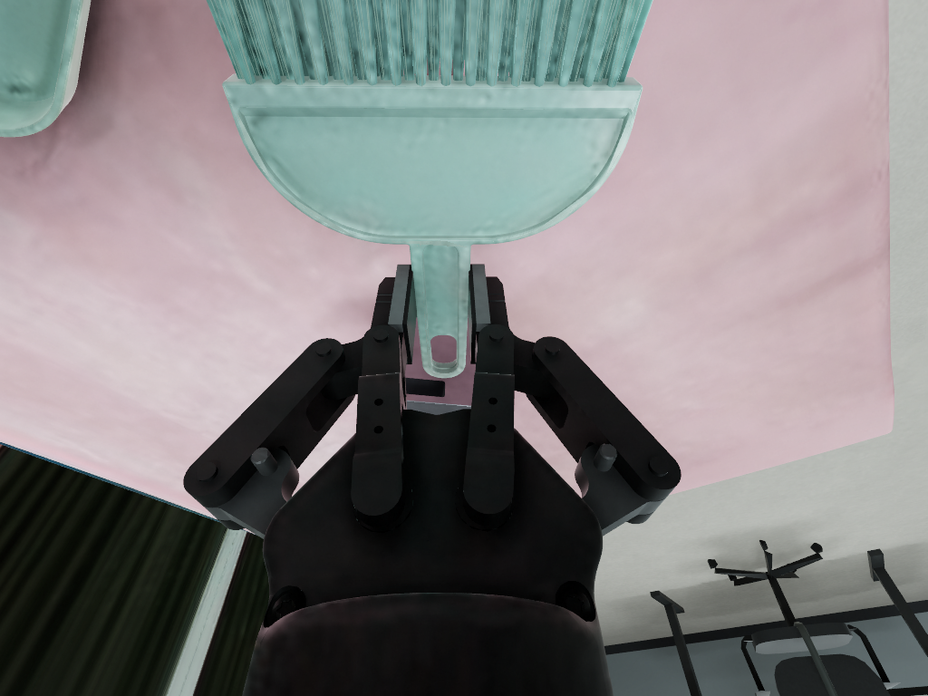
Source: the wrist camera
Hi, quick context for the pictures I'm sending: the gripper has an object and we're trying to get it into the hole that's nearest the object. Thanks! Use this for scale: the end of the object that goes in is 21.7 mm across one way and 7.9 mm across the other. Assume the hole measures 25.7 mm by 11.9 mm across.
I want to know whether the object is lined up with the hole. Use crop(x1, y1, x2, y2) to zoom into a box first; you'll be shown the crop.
crop(300, 210, 550, 460)
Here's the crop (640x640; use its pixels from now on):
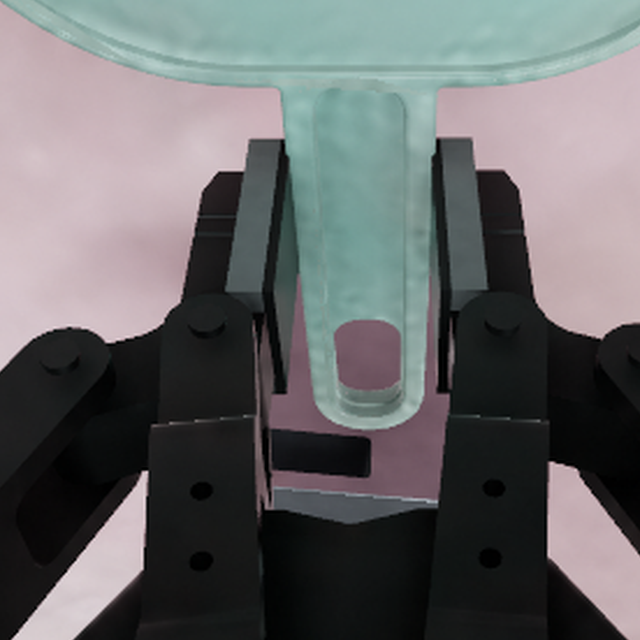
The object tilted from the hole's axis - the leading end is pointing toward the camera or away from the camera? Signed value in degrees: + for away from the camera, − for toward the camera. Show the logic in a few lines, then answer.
If it were straight, the object would be seen about 41° from end-on
It's seen about 41° from end-on
Its rear end leans 41 - 41 = 0°
=> 0
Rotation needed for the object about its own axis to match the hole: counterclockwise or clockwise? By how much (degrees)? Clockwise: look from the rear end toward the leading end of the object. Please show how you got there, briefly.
Across its leading end, its midline runs from [341, 417] to [397, 417]
Matched to the hole, that would run from [341, 417] to [397, 417]
So it's rolled about 0°
=> 0°
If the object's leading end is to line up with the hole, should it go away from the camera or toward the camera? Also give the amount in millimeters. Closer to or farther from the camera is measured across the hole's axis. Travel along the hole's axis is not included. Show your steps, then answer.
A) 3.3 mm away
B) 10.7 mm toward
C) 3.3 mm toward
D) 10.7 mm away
Leading end at [369, 417], hole at [314, 452]
Gap along the axis ≈ 27.1 mm
Pushed straight in, it lands at [353, 497]
Its miss has a component of 38.1 px toward the camera
Scale that way ≈ 3.57 px/mm
Offset = 38.1 / 3.57 = 10.7 mm
=> D
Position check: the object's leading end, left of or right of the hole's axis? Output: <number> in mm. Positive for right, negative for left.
10.2
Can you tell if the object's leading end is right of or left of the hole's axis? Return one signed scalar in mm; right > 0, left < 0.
10.2
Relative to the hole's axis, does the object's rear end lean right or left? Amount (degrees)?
9° left
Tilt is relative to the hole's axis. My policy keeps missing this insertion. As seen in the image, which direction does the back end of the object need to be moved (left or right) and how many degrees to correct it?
Right, 9 degrees
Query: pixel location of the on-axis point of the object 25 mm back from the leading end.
[367, 329]
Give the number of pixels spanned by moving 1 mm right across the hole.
4.5
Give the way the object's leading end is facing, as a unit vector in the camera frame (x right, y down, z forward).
[-0.01, 0.69, 0.72]
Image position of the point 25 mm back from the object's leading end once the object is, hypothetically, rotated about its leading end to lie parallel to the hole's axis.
[387, 329]
